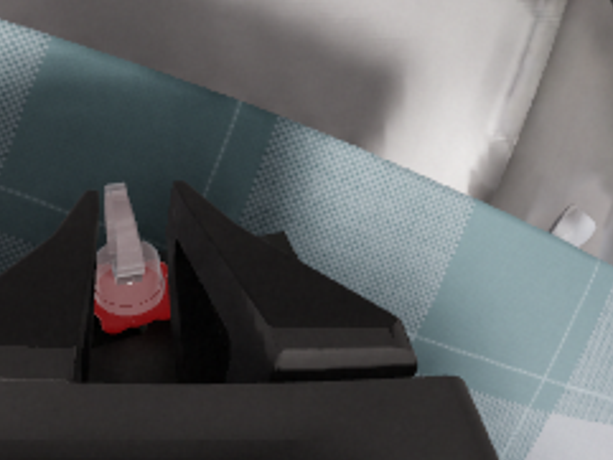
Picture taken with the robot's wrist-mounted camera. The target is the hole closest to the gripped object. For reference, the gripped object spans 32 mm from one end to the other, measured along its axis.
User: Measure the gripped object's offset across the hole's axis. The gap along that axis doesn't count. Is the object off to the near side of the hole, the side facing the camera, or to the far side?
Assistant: far

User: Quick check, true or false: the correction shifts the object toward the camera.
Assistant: True

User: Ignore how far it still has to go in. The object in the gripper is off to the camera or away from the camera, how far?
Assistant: Away from the camera, 1.8 mm.

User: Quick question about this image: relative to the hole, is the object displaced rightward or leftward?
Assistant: It's displaced rightward.

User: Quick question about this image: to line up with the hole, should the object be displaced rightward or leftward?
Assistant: It should be displaced leftward.
